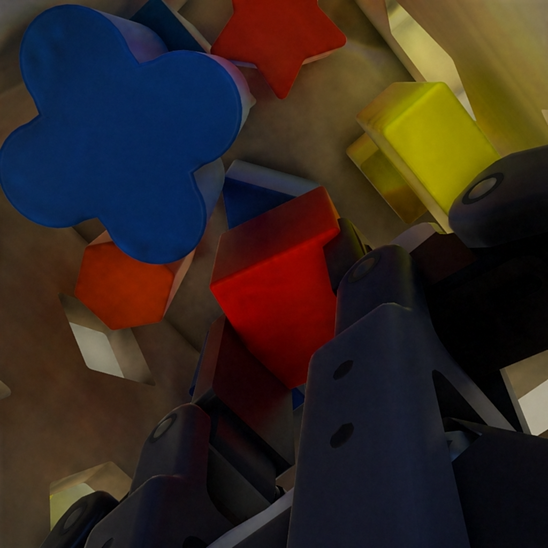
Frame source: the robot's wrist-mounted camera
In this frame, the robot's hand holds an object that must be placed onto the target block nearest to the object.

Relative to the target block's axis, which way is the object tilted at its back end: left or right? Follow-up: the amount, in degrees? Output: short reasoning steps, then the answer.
Leading end at [296, 259]
30 mm back along its center line: [299, 305]
If it were straight, that would be at [300, 301]
The difference has a component of 0.5 px left
At about 4.79 px/mm, that's 0.5 / 4.79 = 0.1 mm
Its back end leans asin(0.1 / 30) = 0° that way
Final answer: 0°

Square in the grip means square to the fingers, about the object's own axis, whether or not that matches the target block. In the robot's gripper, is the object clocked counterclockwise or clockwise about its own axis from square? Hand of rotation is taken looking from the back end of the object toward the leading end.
Clockwise

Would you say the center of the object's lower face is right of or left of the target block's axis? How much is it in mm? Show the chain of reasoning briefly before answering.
Leading end at [296, 259], target block at [283, 245]
Gap along the axis ≈ 13.3 mm
Pushed straight on, it lands at [295, 245]
Its miss has a component of 11.9 px right
Scale that way ≈ 3.56 px/mm
Offset = 11.9 / 3.56 = 3.3 mm
Final answer: Right, 3.3 mm

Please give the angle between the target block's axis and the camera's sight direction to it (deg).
16°

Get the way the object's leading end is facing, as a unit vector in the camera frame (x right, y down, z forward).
[0.02, -0.34, 0.94]

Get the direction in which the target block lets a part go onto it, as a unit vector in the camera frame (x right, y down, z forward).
[0.02, -0.32, 0.95]

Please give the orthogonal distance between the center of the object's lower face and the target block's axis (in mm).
3.3 mm
